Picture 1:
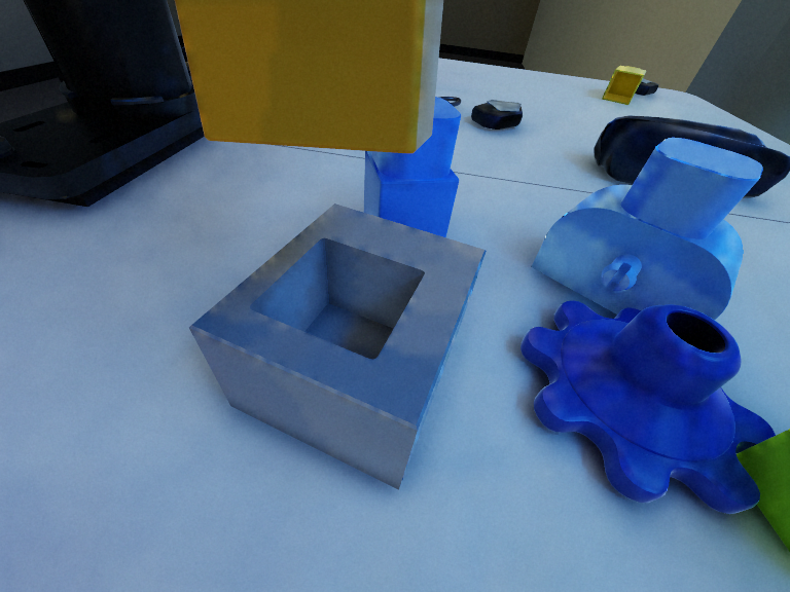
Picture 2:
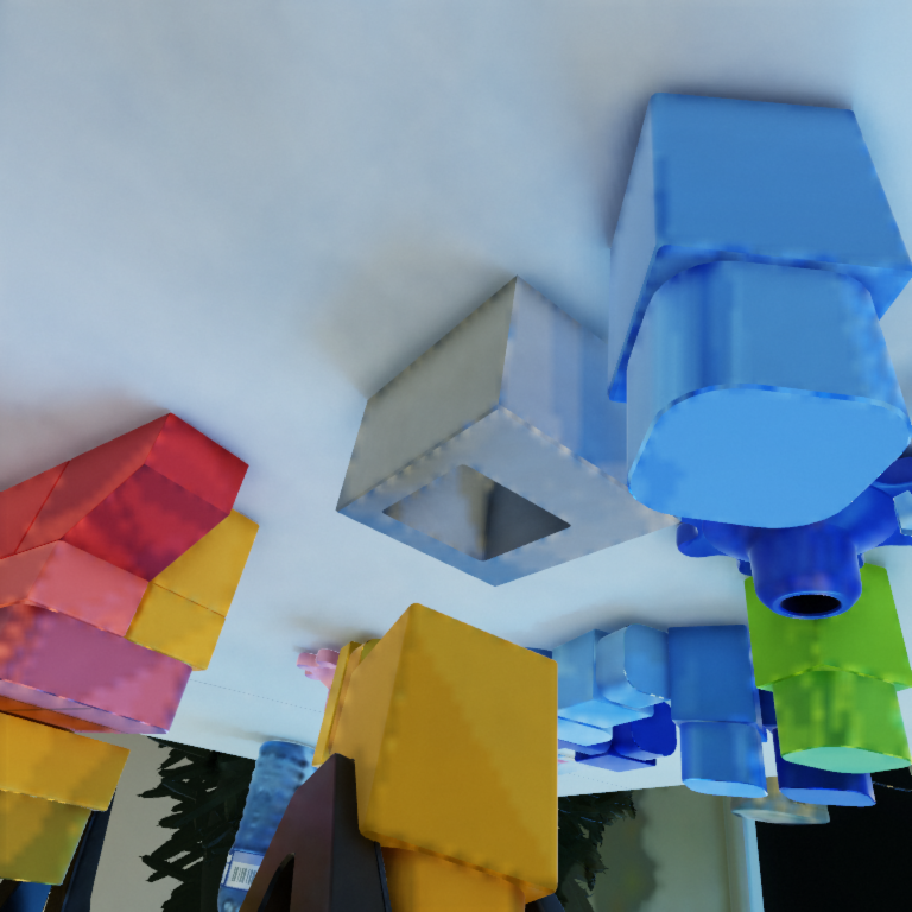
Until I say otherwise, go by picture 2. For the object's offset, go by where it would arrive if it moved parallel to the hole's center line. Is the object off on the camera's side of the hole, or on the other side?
the camera's side
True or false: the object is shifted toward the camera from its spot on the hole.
True
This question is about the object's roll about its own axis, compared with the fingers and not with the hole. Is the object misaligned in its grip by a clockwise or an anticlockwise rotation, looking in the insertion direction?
Anticlockwise
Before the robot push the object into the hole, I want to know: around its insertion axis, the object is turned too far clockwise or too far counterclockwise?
Too far counterclockwise
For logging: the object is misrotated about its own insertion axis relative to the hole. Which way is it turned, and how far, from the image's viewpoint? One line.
counterclockwise 12.3 degrees
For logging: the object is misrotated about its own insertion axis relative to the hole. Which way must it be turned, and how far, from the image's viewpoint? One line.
clockwise 12.3 degrees
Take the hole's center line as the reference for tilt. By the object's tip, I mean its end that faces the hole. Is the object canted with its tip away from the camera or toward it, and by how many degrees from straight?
Tip away from the camera, 14.9°
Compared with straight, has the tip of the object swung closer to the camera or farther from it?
farther
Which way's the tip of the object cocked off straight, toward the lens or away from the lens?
Away
